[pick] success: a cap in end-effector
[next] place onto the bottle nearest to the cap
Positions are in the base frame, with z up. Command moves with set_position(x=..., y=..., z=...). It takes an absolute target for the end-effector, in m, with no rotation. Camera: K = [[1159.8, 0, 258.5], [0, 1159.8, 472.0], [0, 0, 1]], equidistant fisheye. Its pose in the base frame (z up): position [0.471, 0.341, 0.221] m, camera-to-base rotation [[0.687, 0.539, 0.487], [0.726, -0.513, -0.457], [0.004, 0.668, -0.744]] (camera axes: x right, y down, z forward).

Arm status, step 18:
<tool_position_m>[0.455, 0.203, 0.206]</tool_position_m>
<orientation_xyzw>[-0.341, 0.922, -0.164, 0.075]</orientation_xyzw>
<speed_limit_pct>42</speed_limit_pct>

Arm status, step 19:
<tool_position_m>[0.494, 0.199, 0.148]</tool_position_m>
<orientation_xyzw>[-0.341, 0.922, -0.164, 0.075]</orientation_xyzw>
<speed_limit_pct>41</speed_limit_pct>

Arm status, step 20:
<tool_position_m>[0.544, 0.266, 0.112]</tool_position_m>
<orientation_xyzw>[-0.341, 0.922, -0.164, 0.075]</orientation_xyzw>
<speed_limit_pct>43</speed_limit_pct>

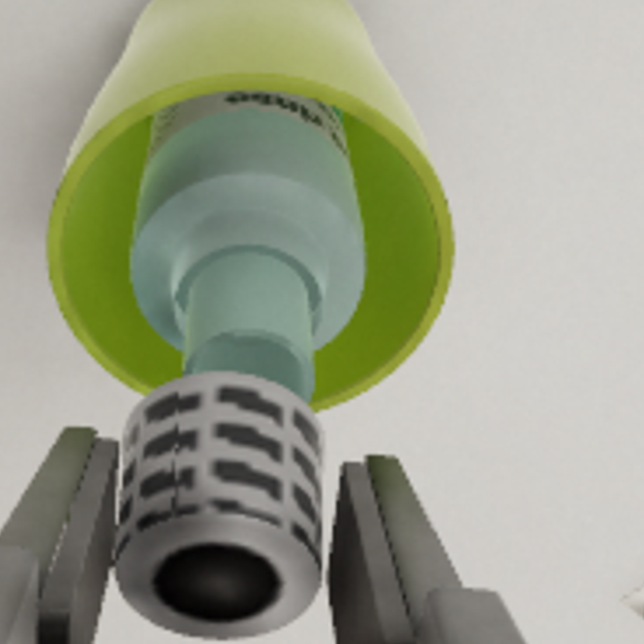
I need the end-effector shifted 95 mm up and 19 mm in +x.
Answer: set_position(x=0.563, y=0.266, z=0.207)

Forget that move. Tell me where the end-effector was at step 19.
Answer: [0.494, 0.199, 0.148]

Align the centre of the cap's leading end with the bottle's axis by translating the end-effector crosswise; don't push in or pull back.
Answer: set_position(x=0.550, y=0.265, z=0.112)

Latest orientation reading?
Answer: [-0.341, 0.922, -0.164, 0.075]
